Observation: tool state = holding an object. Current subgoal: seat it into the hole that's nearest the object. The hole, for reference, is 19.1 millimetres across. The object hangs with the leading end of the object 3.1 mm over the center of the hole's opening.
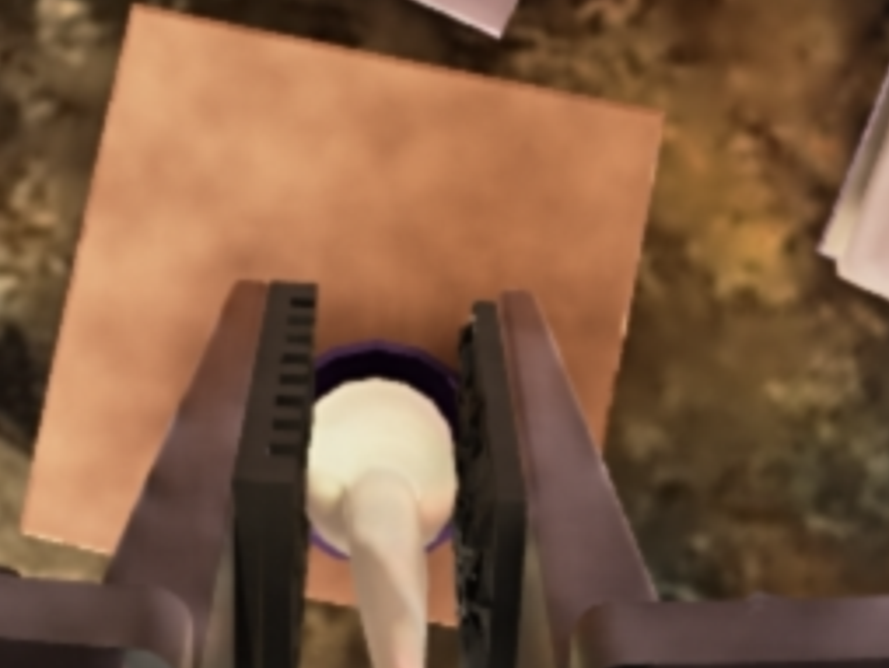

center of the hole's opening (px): (376, 453)
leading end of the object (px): (375, 456)
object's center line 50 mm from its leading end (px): (388, 586)
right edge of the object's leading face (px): (454, 456)
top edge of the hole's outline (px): (376, 349)
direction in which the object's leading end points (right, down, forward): [-0.07, 0.14, 0.99]
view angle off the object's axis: 9.6 degrees
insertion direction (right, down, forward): [-0.05, 0.22, 0.97]
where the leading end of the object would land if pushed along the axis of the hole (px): (375, 453)
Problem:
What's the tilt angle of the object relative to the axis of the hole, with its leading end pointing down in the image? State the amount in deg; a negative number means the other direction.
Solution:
-4.6
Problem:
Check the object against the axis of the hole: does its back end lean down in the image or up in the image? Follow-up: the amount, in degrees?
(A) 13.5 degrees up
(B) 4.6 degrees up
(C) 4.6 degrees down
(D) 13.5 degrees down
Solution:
C
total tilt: 4.8 degrees
